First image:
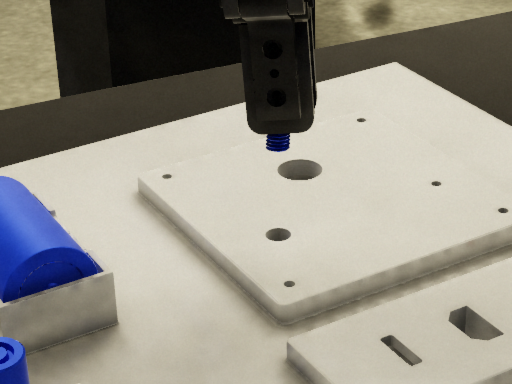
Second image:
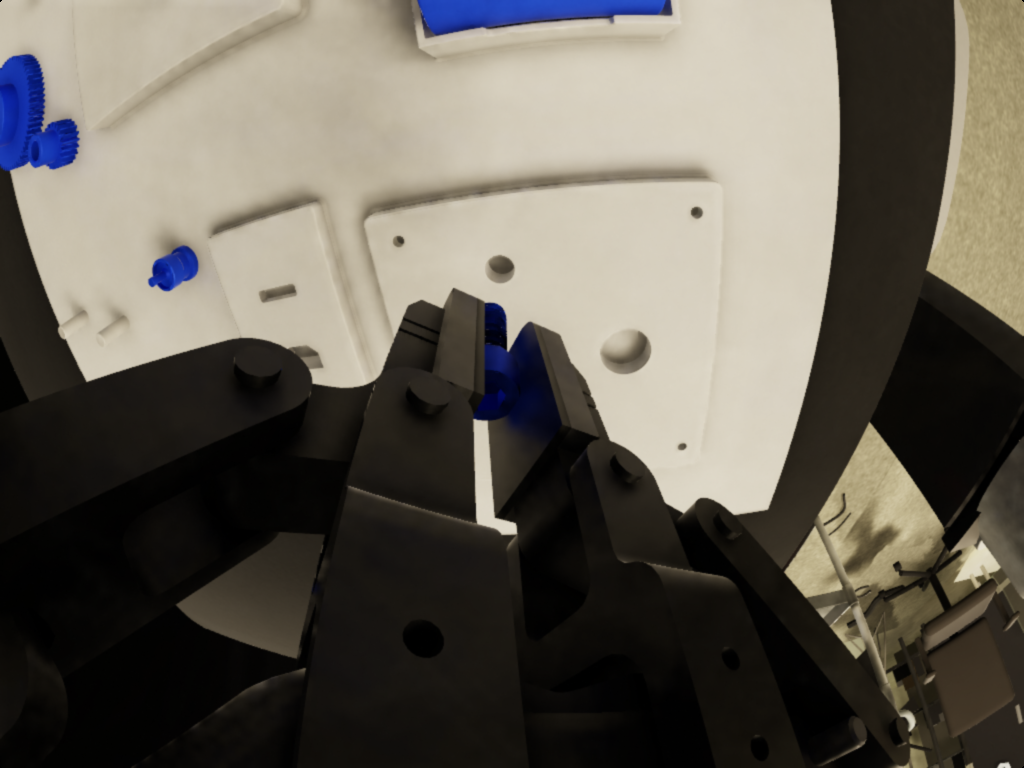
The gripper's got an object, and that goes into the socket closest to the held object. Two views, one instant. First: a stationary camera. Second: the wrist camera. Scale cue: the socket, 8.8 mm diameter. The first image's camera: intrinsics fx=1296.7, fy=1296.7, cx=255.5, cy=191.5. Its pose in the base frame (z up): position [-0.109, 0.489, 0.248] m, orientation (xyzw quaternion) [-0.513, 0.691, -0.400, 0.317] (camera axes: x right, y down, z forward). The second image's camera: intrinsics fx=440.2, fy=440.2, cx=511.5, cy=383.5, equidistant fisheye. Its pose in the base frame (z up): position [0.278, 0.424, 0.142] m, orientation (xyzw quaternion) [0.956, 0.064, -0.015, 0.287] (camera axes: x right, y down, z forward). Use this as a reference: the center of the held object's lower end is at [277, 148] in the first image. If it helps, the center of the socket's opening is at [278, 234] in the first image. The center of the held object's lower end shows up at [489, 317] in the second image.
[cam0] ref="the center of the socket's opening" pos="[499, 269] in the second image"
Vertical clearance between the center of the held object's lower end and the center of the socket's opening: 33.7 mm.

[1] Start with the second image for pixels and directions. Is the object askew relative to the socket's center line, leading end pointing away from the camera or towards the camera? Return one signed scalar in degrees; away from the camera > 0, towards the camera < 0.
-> -5
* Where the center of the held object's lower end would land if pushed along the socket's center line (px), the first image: [279, 233]
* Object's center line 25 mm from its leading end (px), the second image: [486, 385]
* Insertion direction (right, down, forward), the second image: [0.07, -0.55, 0.84]
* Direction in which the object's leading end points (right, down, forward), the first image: [-0.04, 0.93, 0.37]
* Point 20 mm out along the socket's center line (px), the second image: [492, 293]
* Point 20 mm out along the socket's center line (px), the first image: [277, 184]
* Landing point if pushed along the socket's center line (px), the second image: [501, 271]
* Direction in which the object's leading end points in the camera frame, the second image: [-0.02, -0.63, 0.77]

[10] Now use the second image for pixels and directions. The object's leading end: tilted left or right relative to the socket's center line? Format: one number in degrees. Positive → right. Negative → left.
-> -6

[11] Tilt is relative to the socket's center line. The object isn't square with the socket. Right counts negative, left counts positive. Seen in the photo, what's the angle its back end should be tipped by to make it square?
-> 6°

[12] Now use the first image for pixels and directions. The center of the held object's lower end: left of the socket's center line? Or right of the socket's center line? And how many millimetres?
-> 0 mm
